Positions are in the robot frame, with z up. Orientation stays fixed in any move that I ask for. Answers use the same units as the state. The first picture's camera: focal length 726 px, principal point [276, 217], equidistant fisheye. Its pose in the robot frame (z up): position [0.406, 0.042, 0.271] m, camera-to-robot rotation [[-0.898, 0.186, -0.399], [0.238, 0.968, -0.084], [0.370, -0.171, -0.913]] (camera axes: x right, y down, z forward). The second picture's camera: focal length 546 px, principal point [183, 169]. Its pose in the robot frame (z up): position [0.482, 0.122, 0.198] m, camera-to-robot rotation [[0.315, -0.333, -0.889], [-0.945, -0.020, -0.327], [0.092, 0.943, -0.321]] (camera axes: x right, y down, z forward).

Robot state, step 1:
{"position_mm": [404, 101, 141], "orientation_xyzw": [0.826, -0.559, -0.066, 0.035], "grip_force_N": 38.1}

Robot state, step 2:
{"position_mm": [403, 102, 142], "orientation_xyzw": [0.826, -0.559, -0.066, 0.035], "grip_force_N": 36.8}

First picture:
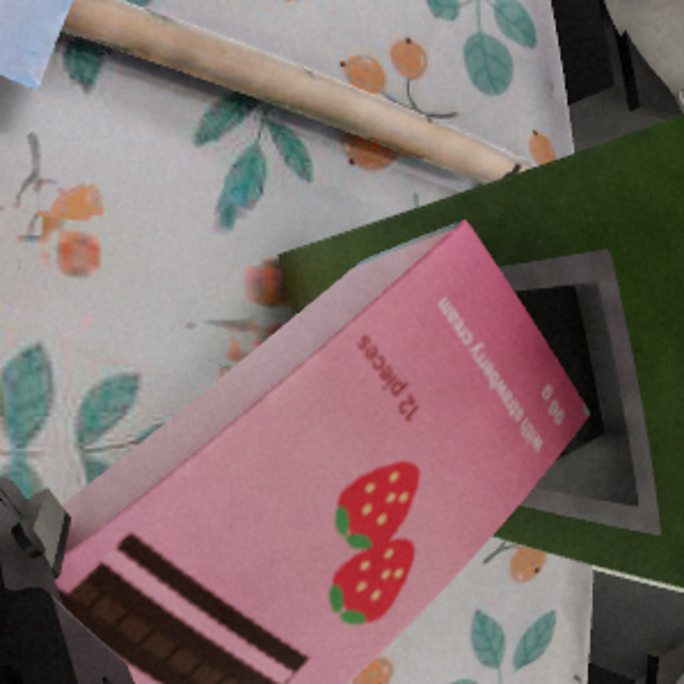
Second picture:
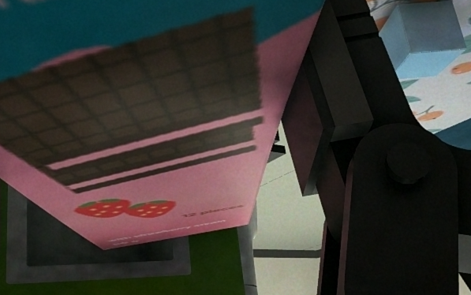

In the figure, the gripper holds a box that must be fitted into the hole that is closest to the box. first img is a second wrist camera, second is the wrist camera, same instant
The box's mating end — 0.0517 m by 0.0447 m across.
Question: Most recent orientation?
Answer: [0.826, -0.559, -0.066, 0.035]

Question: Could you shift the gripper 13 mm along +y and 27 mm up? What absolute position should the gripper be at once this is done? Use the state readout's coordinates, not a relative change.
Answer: [403, 115, 169]

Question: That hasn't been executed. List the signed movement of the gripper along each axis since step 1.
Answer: [-1, 1, 1]
